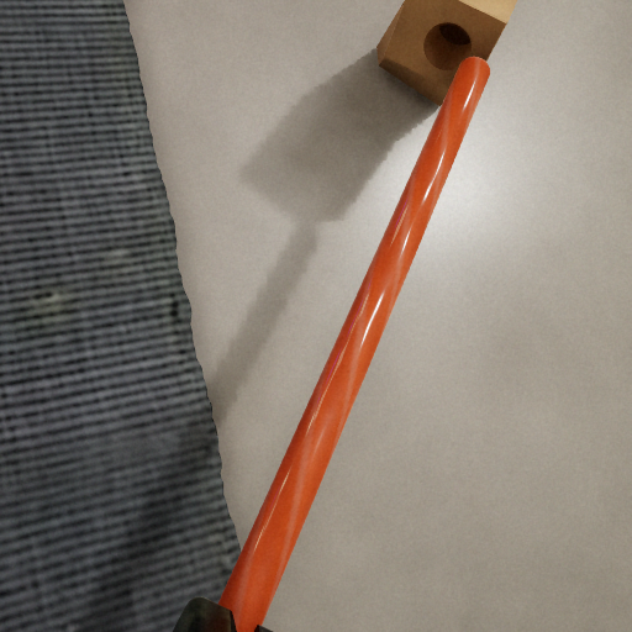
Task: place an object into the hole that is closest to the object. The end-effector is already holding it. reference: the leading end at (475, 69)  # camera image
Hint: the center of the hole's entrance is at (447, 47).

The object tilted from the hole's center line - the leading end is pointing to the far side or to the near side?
near side

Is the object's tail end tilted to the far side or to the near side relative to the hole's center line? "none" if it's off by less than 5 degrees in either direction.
far side

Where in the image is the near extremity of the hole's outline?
(457, 25)

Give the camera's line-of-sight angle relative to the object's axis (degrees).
40.7 degrees

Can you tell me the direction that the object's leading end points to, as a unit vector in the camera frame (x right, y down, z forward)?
[0.39, -0.82, 0.41]

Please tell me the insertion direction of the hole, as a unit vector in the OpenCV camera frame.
[0.37, -0.70, 0.61]

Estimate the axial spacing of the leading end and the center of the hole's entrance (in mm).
5.4 mm

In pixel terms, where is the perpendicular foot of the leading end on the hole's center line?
(442, 55)

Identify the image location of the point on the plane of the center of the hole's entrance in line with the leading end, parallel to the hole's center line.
(479, 60)

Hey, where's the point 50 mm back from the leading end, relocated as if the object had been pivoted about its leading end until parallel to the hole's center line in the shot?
(427, 172)
